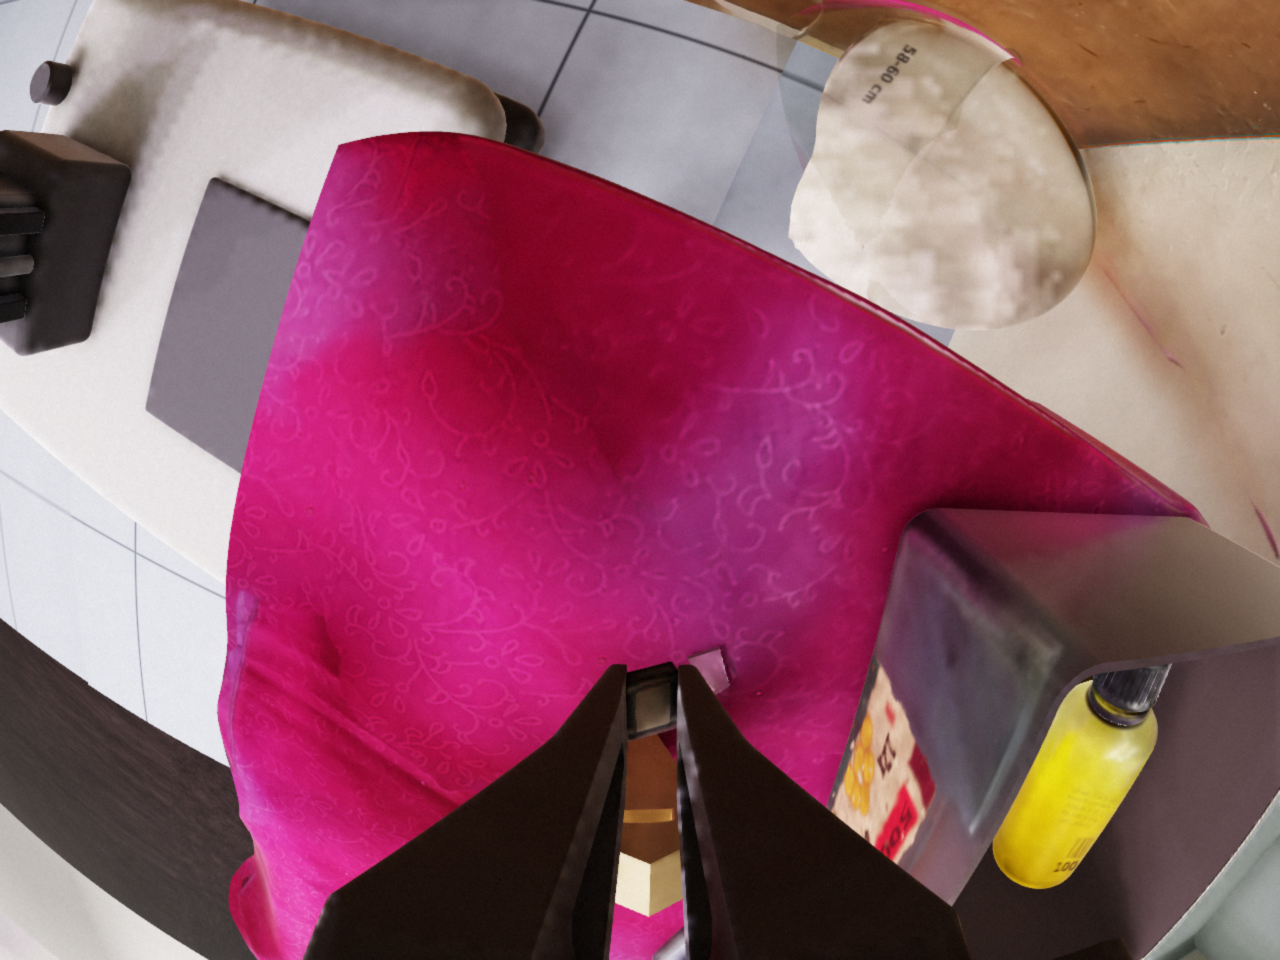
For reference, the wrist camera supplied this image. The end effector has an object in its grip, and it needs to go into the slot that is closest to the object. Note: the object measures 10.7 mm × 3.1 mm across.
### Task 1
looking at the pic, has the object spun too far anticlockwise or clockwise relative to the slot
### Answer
anticlockwise
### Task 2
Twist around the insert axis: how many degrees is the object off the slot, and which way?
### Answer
18.3°, counterclockwise
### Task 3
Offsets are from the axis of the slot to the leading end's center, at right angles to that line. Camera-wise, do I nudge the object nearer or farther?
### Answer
farther
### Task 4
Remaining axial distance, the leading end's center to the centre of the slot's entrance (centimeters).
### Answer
2.86 cm
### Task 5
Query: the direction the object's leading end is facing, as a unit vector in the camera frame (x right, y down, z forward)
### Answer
[0.01, 0.92, 0.39]
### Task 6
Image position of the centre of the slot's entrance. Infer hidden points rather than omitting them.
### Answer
(646, 816)
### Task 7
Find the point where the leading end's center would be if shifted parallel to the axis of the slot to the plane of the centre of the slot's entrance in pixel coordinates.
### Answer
(648, 821)
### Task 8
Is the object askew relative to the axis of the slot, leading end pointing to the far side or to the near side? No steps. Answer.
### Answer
far side
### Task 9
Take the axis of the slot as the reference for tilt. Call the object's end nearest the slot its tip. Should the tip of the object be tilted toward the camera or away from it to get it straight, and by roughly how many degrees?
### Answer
Toward the camera, 4.2°
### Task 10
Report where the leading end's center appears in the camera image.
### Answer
(650, 731)
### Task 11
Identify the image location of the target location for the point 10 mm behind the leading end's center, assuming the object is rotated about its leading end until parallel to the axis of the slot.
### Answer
(650, 692)
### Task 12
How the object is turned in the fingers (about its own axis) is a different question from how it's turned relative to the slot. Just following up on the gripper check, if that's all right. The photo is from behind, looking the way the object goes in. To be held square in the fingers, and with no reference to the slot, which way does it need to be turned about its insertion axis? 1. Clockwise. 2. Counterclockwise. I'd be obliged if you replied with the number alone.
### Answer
1
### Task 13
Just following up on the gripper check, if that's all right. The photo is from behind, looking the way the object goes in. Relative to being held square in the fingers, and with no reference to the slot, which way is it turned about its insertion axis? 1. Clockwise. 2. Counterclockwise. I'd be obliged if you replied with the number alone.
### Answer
2
